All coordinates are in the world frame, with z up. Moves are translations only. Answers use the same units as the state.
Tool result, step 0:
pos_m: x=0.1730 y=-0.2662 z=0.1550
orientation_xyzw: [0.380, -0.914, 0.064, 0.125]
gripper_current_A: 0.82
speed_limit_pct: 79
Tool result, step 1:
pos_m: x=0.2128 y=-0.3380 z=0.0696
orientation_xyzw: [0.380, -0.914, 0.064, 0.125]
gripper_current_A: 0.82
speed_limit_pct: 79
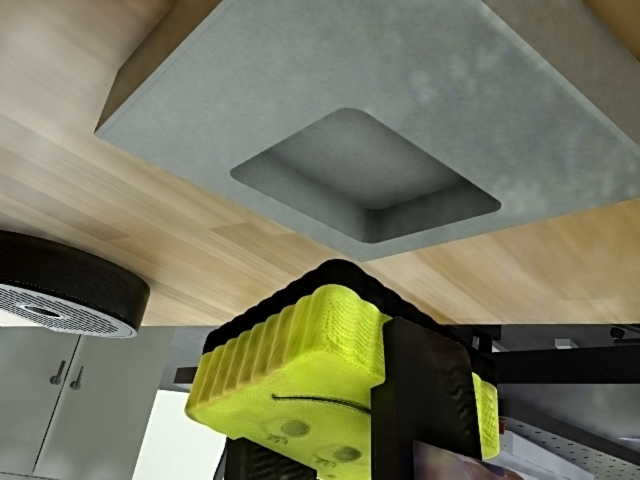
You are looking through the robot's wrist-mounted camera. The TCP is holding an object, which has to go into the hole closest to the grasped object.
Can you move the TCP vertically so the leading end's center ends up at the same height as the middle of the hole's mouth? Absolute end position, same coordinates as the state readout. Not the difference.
x=0.2128 y=-0.3380 z=0.0262
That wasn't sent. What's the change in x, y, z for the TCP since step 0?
x=0.0398 y=-0.0718 z=-0.0854
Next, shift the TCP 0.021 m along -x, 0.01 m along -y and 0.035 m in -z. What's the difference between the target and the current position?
x=-0.0210 y=-0.0100 z=-0.0350
